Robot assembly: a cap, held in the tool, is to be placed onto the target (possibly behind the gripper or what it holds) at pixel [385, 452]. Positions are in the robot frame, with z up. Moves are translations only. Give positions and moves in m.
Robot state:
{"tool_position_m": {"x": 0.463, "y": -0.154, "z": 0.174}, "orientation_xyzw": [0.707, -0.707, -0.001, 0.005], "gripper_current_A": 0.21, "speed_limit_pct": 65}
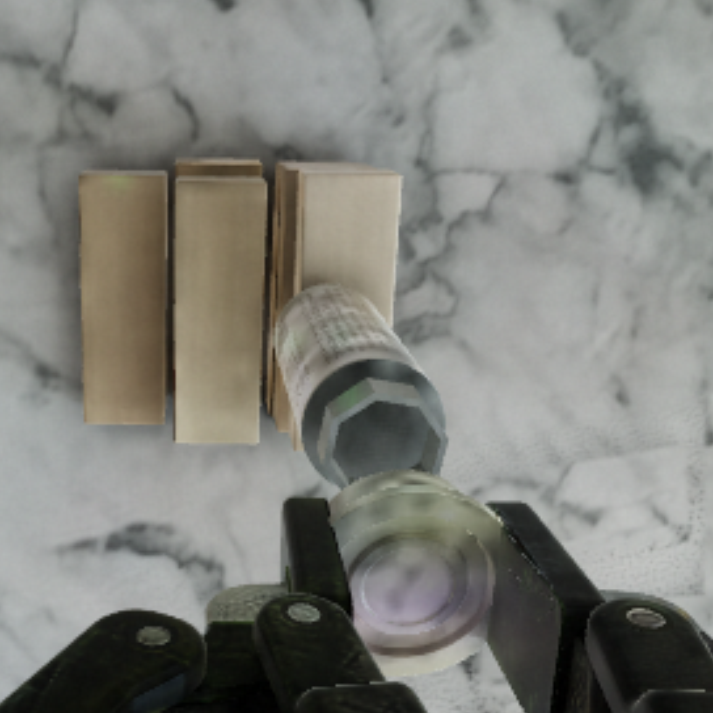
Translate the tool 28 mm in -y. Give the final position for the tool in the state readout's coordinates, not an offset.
{"x": 0.463, "y": -0.182, "z": 0.174}
